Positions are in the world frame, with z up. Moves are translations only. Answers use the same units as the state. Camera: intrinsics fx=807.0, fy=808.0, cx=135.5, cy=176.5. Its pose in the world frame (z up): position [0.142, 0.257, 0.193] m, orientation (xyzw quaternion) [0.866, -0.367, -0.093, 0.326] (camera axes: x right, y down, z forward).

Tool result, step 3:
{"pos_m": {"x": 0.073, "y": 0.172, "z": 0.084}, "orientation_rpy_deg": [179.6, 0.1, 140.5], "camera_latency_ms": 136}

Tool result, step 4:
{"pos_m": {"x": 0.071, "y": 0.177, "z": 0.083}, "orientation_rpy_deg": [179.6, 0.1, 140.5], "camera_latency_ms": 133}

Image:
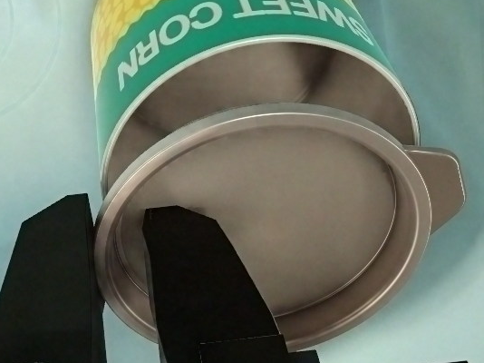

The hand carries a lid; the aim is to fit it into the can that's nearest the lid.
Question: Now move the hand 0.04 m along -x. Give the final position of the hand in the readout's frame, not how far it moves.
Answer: {"x": 0.031, "y": 0.177, "z": 0.083}
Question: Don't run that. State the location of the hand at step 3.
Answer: {"x": 0.073, "y": 0.172, "z": 0.084}
